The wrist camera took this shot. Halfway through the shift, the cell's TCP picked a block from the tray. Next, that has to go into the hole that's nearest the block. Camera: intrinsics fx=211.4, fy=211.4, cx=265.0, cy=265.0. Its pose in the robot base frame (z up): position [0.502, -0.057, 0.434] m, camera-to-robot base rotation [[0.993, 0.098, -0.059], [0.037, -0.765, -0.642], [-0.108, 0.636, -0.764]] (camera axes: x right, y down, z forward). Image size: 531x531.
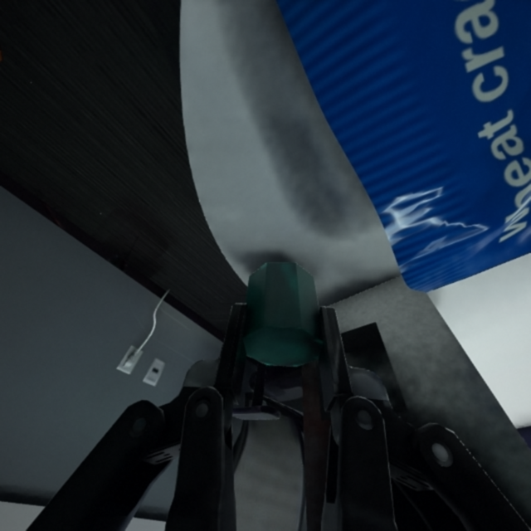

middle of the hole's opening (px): [350, 368]
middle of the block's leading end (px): [304, 327]
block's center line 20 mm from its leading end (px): [279, 312]
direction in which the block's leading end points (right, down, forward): [0.74, 0.52, 0.43]
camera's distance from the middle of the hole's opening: 13.3 cm
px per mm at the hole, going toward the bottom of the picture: 1.9
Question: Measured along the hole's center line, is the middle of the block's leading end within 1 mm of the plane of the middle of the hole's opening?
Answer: no
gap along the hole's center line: 24 mm
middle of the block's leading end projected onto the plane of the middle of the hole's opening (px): [327, 346]
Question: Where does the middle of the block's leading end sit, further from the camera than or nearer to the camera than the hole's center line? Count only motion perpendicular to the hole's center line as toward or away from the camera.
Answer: further
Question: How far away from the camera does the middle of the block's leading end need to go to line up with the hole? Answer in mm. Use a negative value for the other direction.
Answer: -19
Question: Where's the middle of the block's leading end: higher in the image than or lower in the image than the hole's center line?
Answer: higher
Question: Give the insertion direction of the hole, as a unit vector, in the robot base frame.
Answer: [0.69, -0.72, 0.00]
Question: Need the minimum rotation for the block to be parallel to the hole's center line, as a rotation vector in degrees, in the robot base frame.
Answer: [-3, -3, -6]
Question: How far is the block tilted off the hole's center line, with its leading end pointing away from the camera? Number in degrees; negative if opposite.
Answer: 0
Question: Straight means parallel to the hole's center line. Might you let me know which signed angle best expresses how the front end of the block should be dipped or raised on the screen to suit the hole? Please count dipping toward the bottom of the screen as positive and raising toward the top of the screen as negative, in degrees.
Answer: +8°
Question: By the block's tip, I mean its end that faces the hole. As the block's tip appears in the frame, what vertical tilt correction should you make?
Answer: Tip tilted down
